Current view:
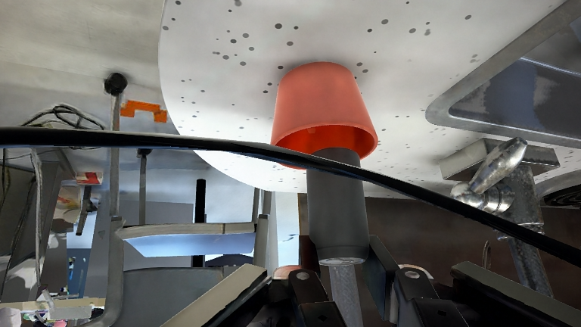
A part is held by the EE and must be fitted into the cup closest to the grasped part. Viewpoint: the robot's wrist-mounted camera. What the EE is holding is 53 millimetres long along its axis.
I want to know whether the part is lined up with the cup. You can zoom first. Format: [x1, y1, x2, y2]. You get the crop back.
[240, 70, 440, 270]
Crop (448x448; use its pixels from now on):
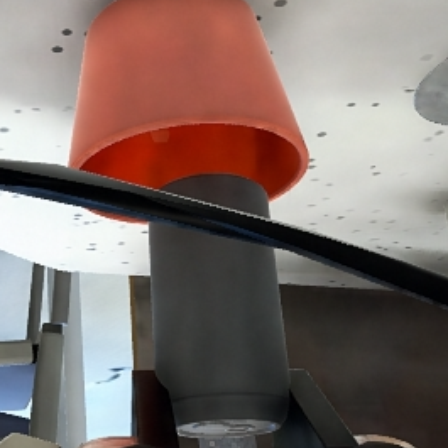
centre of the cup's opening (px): (186,180)
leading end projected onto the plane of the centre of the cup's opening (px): (204,177)
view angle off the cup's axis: 65°
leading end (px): (206,195)
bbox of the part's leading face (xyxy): [148, 167, 264, 220]

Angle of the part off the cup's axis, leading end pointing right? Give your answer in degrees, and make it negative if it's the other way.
2

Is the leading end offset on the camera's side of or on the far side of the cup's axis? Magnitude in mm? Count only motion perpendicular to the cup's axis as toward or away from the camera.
1 mm to the camera's side

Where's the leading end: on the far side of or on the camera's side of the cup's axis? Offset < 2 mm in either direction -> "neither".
neither

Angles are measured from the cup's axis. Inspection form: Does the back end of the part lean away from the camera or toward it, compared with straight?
The back end leans 3° toward the camera.

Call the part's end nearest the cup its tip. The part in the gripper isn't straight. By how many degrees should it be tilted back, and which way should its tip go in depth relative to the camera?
3°, tip toward the camera
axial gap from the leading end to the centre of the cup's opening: 5 mm

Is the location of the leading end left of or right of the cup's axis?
right

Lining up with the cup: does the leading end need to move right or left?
left
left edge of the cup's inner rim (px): (76,193)
